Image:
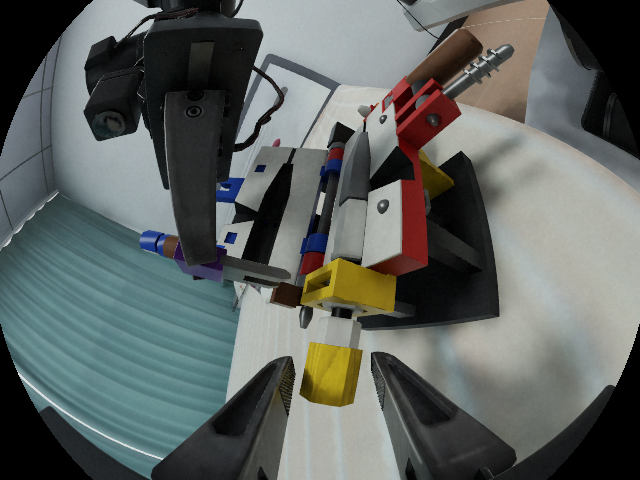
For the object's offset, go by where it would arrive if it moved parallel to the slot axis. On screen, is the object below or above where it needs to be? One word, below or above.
below
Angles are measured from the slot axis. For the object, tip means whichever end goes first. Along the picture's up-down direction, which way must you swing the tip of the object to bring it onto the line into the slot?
Downward
